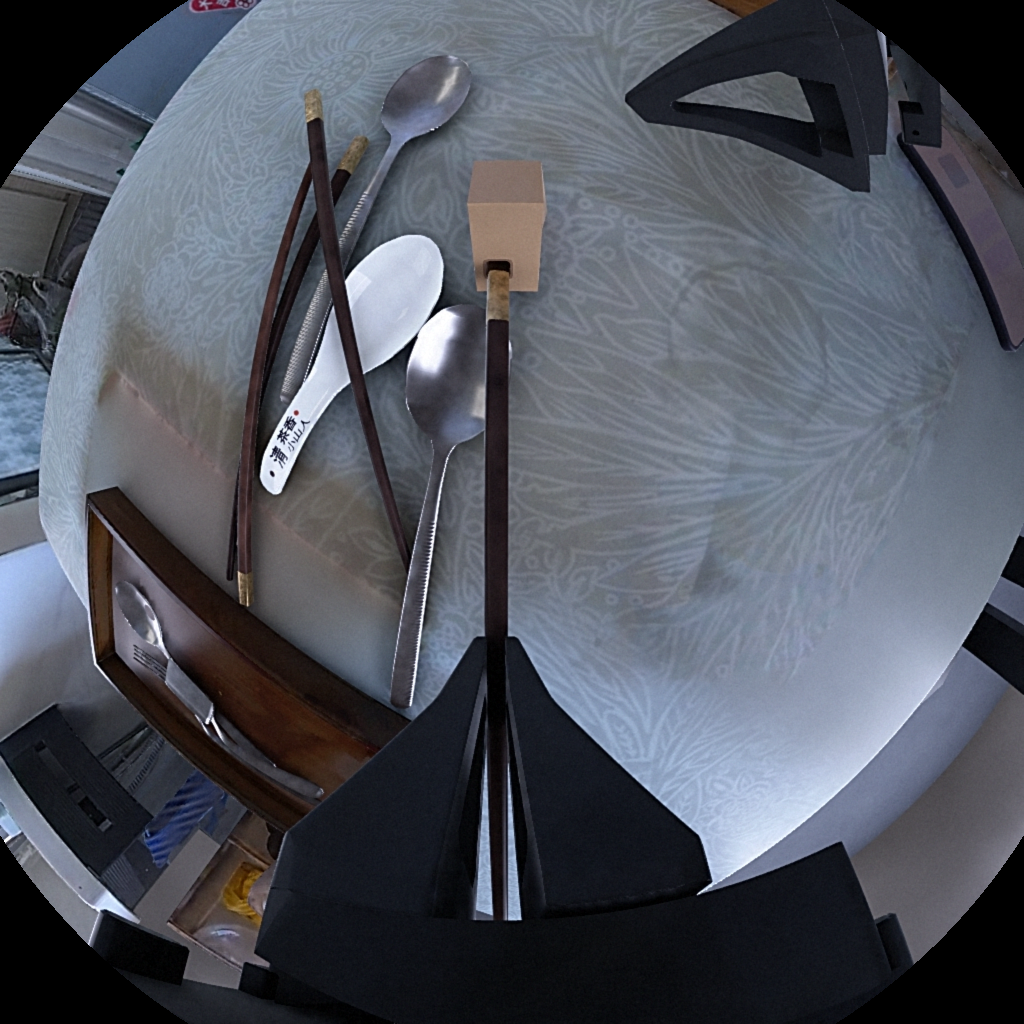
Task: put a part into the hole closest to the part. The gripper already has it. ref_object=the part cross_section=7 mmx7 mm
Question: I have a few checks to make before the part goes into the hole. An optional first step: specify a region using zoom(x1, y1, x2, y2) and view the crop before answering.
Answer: zoom(450, 230, 550, 330)
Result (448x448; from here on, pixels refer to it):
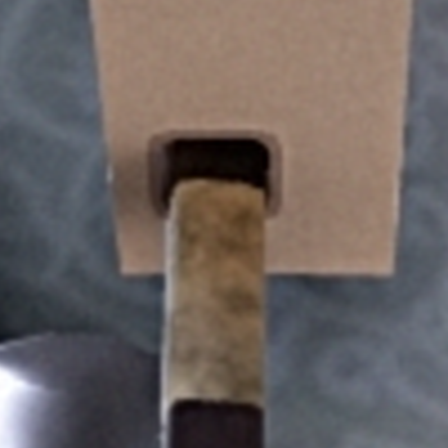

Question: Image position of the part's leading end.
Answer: (216, 202)

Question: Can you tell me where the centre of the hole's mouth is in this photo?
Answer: (215, 176)

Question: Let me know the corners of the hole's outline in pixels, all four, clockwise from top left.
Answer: (156, 138), (270, 137), (271, 214), (162, 214)

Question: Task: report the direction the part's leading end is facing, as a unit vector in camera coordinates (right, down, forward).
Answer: [0.00, -0.99, 0.16]

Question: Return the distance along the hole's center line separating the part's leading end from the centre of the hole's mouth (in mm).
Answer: 3

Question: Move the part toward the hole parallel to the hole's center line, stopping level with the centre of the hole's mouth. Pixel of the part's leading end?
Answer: (217, 179)

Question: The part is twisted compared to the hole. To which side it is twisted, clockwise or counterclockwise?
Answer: Clockwise

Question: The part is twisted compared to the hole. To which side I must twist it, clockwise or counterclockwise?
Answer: Counterclockwise

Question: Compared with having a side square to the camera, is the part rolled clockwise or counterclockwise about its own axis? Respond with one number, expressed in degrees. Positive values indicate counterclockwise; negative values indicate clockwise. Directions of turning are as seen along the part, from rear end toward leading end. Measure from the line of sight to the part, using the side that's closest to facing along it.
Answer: -7.2

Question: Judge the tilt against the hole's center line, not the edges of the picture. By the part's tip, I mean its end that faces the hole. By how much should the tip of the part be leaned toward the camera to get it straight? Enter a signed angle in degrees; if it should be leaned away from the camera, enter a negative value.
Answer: -3.5°

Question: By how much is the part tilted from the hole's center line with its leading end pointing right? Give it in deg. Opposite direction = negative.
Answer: -1.4
